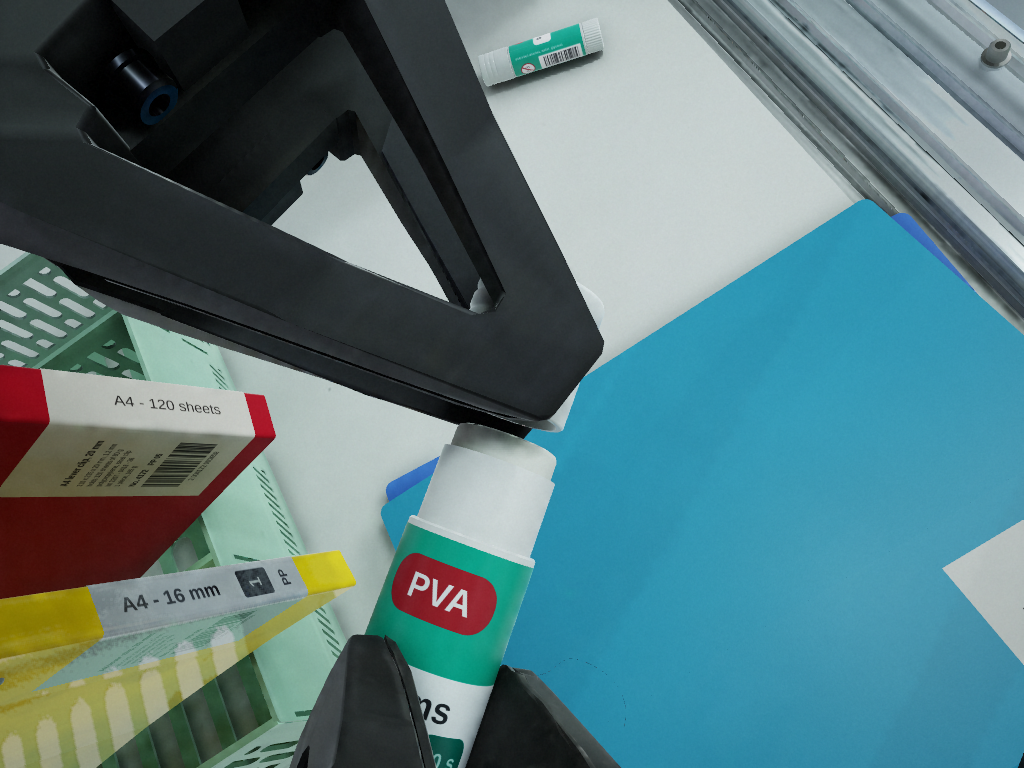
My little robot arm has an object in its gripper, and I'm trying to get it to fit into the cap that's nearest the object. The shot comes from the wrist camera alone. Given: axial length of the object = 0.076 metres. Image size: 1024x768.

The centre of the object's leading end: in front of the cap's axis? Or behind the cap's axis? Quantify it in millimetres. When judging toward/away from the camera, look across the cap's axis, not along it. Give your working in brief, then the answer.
Leading end at (508, 439), cap at (500, 408)
Gap along the axis ≈ 3.9 mm
Pushed straight in, it lands at (517, 415)
Its miss has a component of 0.5 px away from the viewer
Scale that way ≈ 1.0 px/mm
Offset = 0.5 / 1.0 = 0.5 mm
Answer: 0.5 mm behind

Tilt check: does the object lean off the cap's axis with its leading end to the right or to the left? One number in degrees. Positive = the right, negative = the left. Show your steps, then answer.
Leading end at (508, 439)
30 mm back along its center line: (436, 638)
If it were straight, that would be at (435, 637)
The difference has a component of 1.4 px to the right
At about 7.07 px/mm, that's 1.4 / 7.07 = 0.2 mm
Its back end leans asin(0.2 / 30) = 0° that way
Answer: 0

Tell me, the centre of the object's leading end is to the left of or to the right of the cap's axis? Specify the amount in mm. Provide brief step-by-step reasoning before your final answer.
Leading end at (508, 439), cap at (500, 408)
Gap along the axis ≈ 3.9 mm
Pushed straight in, it lands at (517, 415)
Its miss has a component of 18.6 px to the right
Scale that way ≈ 6.69 px/mm
Offset = 18.6 / 6.69 = 2.8 mm
Answer: 2.8 mm right

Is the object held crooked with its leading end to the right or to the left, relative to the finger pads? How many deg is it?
0°

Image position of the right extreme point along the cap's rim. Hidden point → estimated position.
(556, 429)

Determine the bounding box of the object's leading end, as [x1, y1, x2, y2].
[459, 420, 558, 458]

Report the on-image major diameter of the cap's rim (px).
120

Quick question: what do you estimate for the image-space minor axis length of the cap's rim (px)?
18

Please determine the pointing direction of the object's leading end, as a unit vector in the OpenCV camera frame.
[0.34, -0.92, 0.19]
